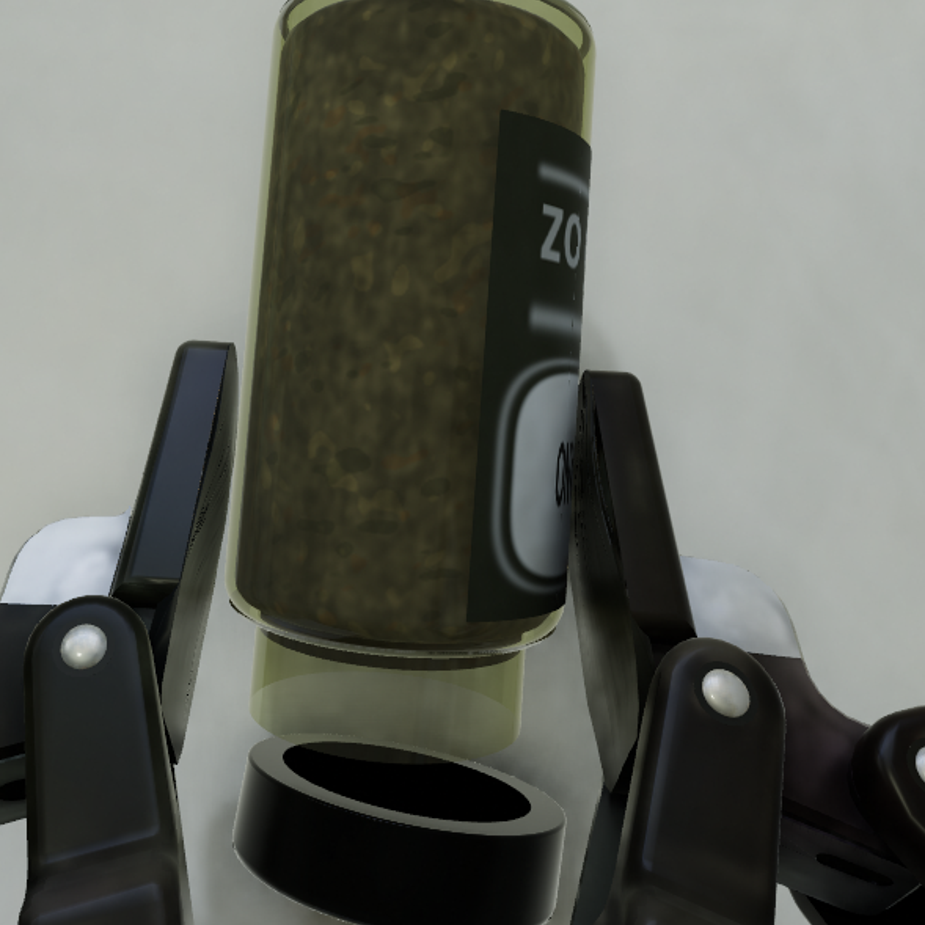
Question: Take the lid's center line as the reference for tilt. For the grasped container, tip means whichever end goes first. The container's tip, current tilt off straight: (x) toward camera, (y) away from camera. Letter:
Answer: y
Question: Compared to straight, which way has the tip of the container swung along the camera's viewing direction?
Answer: Away from the camera
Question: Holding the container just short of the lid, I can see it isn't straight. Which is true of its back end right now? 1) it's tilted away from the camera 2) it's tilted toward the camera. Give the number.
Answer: 2
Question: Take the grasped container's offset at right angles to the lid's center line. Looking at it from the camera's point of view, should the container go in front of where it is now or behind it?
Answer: behind
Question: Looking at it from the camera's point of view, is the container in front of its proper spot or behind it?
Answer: front
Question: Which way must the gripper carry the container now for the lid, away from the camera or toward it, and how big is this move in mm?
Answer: Away from the camera, 14.4 mm.
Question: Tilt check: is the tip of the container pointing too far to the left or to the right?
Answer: right
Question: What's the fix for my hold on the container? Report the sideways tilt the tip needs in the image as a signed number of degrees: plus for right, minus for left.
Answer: -5°
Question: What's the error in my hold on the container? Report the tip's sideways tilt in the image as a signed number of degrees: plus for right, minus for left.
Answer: 5°
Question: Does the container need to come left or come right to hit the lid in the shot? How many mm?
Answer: Right, 4.3 mm
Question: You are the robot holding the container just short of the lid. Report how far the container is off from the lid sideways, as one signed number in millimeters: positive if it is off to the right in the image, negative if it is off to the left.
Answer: -4.3 mm
